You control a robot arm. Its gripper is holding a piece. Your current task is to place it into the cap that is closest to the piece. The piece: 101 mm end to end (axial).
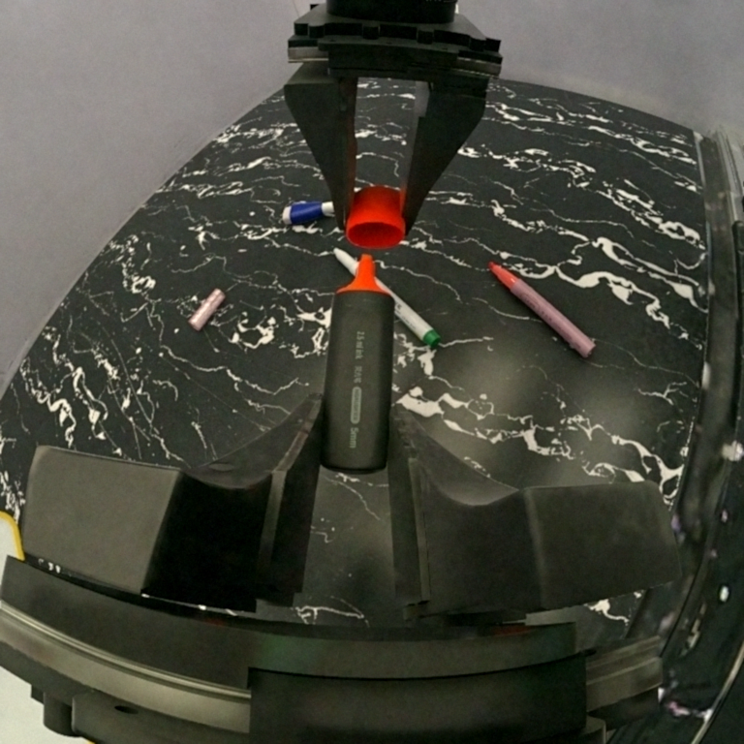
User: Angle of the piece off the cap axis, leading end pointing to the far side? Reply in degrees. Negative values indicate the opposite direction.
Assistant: -5

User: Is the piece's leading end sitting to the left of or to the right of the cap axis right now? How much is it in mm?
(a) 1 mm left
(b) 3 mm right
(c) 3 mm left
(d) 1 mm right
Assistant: c

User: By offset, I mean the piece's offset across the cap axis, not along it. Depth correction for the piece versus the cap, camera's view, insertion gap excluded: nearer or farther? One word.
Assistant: nearer

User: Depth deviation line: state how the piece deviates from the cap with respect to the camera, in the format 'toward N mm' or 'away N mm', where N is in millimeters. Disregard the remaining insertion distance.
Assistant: away 10 mm
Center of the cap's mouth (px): [375, 235]
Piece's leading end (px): [367, 254]
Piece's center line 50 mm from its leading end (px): [360, 346]
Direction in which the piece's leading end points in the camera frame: [0.05, -0.91, 0.42]
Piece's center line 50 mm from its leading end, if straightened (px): [359, 341]
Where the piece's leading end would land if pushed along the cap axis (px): [367, 250]
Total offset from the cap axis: 11 mm
